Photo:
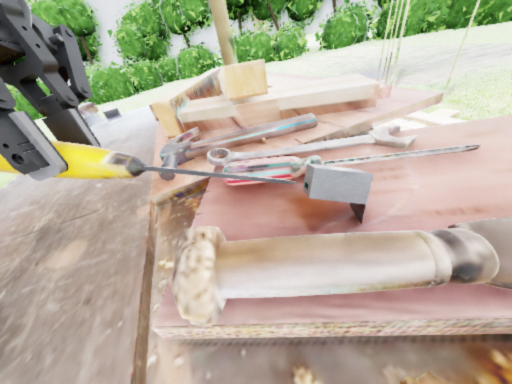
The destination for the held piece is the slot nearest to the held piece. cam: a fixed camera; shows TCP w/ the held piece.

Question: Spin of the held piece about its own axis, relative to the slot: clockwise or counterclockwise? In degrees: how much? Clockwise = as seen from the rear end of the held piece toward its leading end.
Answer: Hard to tell from this view: probably between 5 degrees clockwise and 34 degrees counterclockwise. I'd look again from closer, or from another side.
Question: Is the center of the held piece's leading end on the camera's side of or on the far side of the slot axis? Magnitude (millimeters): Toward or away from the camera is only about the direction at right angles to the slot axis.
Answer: Can't tell exactly from this view: somewhere between 7.0 mm to the camera's side and 6.0 mm to the far side. I'd look again from closer, or from another side.
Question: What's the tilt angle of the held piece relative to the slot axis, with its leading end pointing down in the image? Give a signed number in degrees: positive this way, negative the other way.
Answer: -1
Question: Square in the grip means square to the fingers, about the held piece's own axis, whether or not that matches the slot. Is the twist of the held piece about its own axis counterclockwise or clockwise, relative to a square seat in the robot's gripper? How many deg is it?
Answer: Can't tell exactly from this view: somewhere between 1 degree clockwise and 38 degrees counterclockwise. I'd look again from closer, or from another side.
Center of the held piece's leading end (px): x=296, y=182
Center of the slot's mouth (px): x=306, y=185
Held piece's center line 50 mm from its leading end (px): x=226, y=175
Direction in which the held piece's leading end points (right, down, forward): [1.00, 0.10, 0.00]
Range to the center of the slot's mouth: 14.3 cm
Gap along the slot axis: 7.6 mm
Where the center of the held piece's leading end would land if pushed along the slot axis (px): x=306, y=183
